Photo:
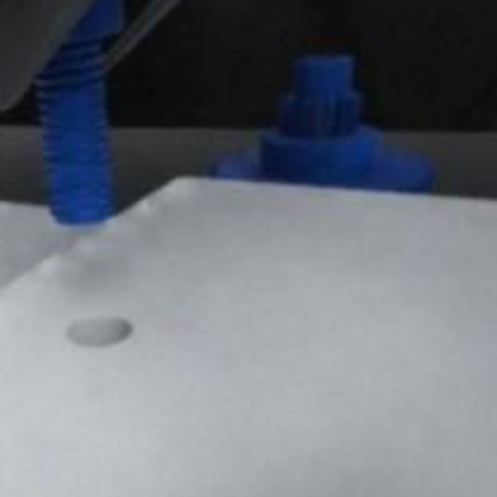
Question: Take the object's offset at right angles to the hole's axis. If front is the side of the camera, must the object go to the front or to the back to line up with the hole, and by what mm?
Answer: To the back, 2 mm.

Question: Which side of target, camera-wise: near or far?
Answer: Near.

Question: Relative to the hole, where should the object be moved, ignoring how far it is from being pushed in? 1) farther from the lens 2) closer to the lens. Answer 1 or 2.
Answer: 1

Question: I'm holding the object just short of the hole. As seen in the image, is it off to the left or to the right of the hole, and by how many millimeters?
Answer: To the left, 1 mm

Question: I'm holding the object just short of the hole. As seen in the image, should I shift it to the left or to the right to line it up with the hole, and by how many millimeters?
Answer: To the right, 1 mm

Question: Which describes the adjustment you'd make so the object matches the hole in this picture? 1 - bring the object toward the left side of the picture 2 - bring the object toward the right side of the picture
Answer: 2
